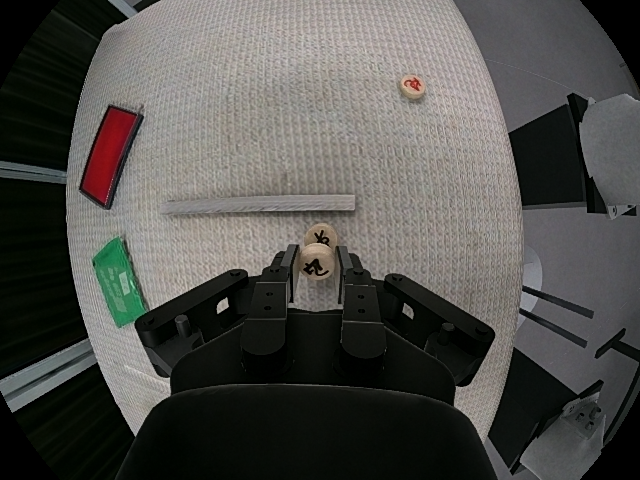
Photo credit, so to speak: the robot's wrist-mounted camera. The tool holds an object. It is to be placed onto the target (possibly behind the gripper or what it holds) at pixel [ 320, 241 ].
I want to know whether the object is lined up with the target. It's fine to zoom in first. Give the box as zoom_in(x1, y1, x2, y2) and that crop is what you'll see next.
zoom_in(230, 200, 350, 320)
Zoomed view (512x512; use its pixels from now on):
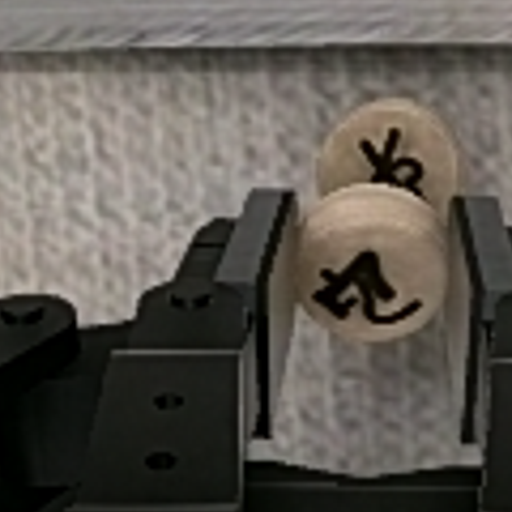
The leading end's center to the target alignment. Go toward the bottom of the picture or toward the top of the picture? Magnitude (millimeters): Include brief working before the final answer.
Leading end at (372, 242), target at (388, 177)
Gap along the axis ≈ 9.1 mm
Pushed straight on, it lands at (376, 235)
Its miss has a component of 58.4 px toward the bottom of the picture
Scale that way ≈ 5.99 px/mm
Offset = 58.4 / 5.99 = 9.7 mm
Final answer: Up, 9.7 mm
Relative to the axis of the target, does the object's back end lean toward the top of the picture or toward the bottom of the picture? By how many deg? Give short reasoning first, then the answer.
Leading end at (372, 242)
10 mm back along its center line: (371, 281)
If it were straight, that would be at (366, 251)
The difference has a component of 31.0 px toward the bottom of the picture
At about 6.61 px/mm, that's 31.0 / 6.61 = 4.7 mm
Its back end leans asin(4.7 / 10) = 28° that way, so its leading end points toward the top of the picture
Final answer: Down, 28°
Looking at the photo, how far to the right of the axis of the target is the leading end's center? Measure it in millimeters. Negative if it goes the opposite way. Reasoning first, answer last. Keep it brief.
Leading end at (372, 242), target at (388, 177)
Gap along the axis ≈ 9.1 mm
Pushed straight on, it lands at (376, 235)
Its miss has a component of 12.0 px to the left
Scale that way ≈ 6.01 px/mm
Offset = 12.0 / 6.01 = 2.0 mm
Final answer: -2.0
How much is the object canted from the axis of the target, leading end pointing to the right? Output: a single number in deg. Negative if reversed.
-3
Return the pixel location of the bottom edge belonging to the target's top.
(388, 247)
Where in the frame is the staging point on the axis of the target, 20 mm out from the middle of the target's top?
(379, 187)
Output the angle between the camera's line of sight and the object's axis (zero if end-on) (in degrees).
36°
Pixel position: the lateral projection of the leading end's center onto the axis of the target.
(384, 181)
